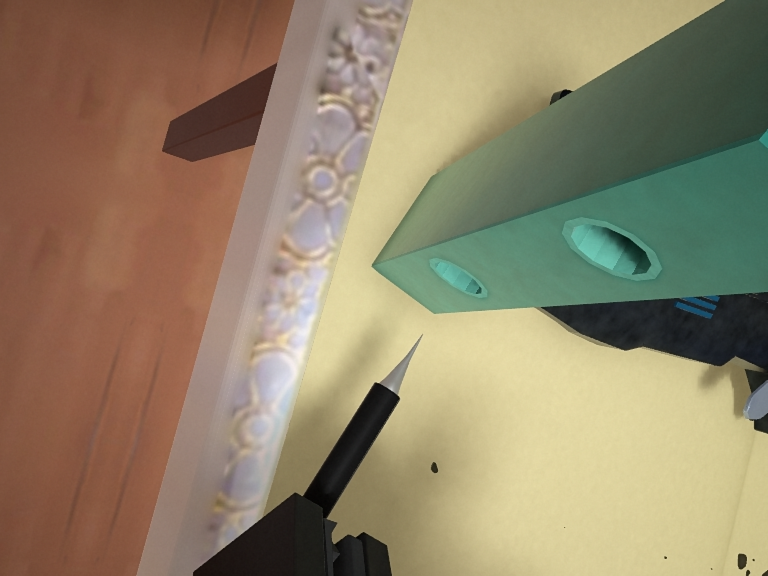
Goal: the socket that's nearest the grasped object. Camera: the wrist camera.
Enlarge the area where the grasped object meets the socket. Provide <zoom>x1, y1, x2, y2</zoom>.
<zoom>290, 180, 560, 450</zoom>
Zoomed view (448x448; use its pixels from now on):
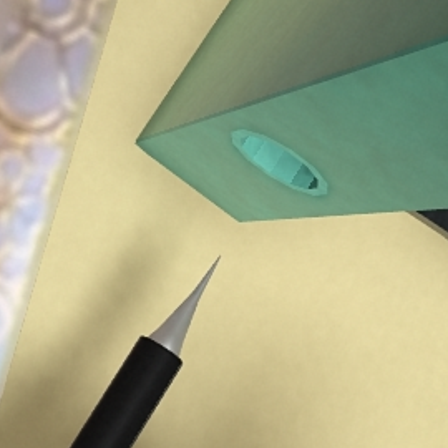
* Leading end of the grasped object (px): (221, 255)
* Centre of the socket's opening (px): (278, 163)
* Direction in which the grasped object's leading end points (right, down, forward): [0.53, -0.81, 0.23]
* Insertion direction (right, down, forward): [0.54, -0.81, 0.23]
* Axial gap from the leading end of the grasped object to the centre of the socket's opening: 0.0155 m
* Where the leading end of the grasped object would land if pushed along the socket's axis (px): (283, 157)

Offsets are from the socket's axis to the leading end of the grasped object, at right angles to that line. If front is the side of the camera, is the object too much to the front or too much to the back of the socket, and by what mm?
Too much to the front, 3.1 mm.

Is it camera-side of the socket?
Yes.
